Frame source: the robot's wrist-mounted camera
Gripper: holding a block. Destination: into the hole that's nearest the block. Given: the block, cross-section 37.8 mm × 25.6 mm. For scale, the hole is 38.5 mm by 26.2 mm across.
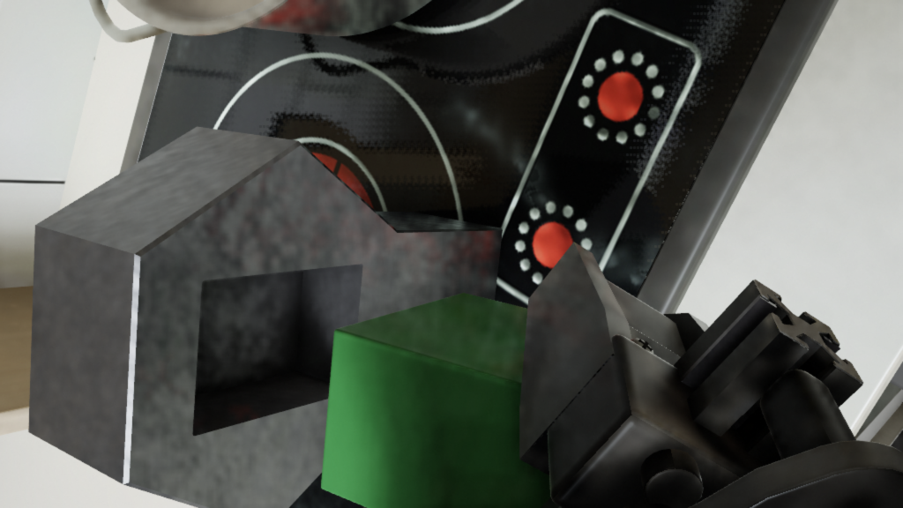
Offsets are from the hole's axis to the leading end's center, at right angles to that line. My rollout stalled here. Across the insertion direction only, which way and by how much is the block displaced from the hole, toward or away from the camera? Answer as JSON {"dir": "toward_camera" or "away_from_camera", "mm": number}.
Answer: {"dir": "away_from_camera", "mm": 4}

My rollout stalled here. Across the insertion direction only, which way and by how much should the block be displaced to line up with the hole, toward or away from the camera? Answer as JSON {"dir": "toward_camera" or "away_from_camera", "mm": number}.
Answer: {"dir": "toward_camera", "mm": 4}

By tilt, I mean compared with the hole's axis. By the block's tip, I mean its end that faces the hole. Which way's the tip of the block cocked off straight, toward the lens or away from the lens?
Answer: Toward

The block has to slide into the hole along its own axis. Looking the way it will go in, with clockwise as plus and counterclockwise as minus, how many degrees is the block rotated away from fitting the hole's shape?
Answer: -2°
